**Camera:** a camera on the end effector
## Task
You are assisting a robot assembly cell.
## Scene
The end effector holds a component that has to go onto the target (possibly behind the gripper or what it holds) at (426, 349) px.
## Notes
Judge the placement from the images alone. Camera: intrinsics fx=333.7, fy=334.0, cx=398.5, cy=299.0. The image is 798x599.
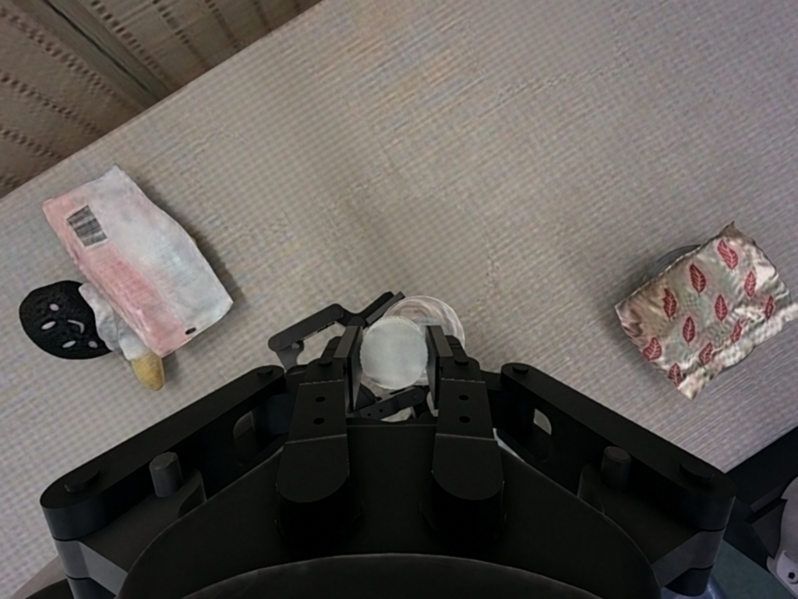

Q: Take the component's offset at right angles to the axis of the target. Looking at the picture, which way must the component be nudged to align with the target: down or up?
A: Down

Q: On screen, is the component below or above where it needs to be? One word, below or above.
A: above

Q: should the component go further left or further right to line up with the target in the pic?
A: further right

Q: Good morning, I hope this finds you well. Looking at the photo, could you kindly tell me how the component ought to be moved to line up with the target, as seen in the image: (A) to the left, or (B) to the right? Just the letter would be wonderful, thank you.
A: B

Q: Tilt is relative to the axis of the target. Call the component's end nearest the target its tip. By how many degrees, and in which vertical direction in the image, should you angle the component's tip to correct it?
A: 6° down

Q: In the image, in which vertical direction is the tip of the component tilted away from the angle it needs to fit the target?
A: Up

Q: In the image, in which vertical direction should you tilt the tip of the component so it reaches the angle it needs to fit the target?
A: Down
